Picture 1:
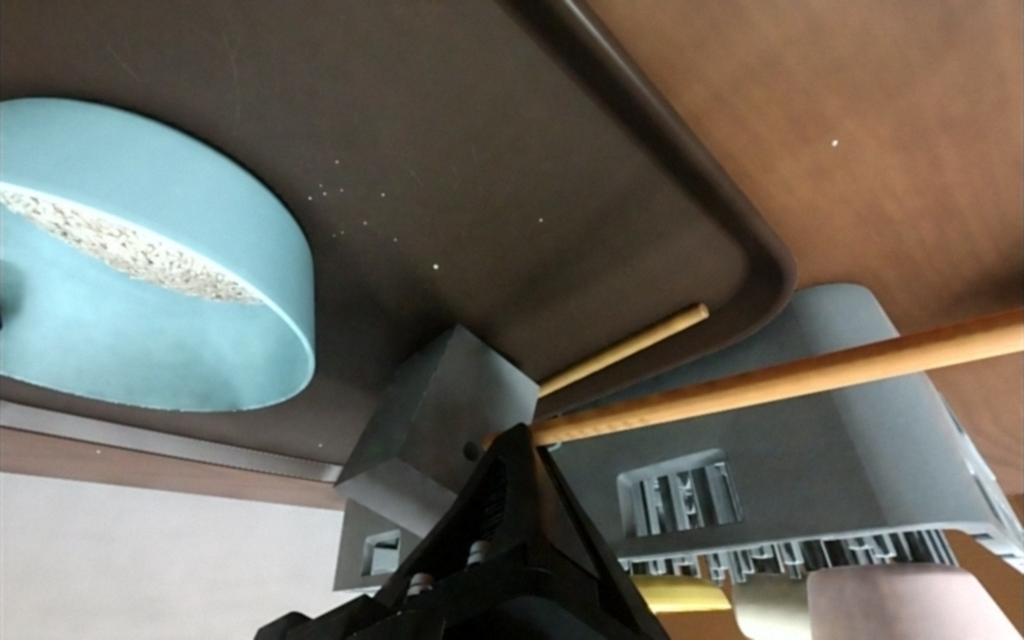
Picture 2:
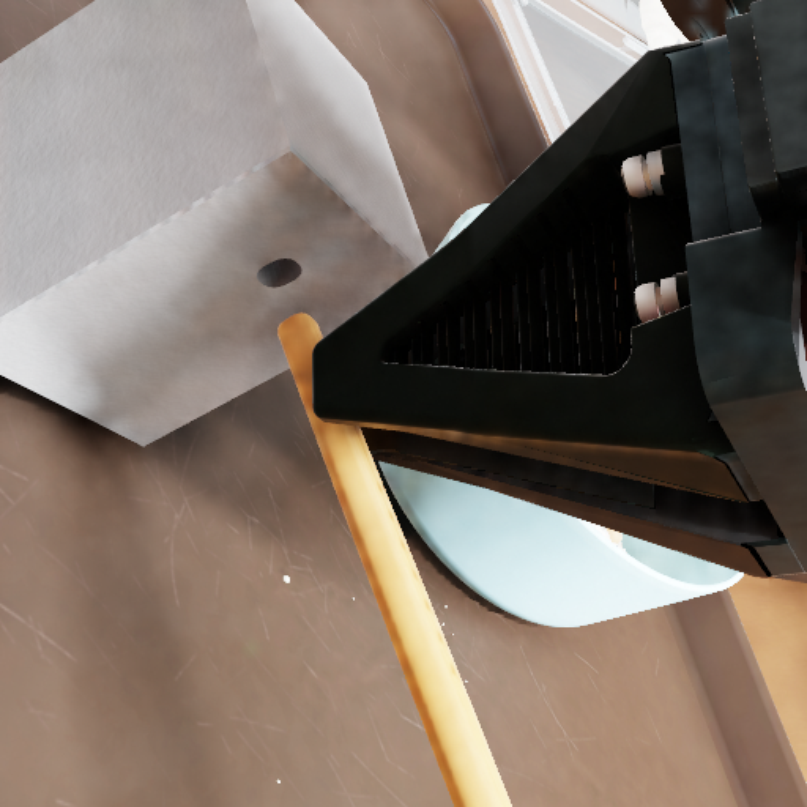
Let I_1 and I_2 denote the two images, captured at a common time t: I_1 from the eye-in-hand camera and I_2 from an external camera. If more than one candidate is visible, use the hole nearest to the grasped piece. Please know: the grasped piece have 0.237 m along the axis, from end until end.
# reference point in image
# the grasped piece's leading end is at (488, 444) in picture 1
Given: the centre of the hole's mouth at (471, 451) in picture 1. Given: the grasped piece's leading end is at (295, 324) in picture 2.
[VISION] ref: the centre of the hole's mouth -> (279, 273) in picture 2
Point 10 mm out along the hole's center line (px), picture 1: (485, 445)
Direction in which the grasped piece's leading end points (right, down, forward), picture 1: [-0.66, 0.32, 0.68]
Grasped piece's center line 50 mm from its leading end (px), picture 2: (384, 551)
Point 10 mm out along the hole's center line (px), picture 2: (291, 316)
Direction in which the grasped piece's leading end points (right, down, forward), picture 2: [-0.33, -0.77, 0.55]
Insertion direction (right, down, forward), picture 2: [-0.27, -0.83, 0.48]
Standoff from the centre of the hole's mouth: 12 mm
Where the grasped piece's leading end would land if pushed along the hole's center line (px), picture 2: (281, 272)
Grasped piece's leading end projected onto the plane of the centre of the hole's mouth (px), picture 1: (470, 452)

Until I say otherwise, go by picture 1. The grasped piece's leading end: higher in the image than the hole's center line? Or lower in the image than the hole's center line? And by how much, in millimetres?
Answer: 0 mm

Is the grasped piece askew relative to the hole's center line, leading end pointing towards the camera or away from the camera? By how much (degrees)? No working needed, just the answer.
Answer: Away, 2°

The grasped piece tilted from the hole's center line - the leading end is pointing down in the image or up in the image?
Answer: Up

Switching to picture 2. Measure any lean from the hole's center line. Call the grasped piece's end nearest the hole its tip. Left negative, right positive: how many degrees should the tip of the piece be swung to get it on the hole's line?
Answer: 4°

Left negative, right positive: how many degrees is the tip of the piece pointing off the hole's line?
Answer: -4°
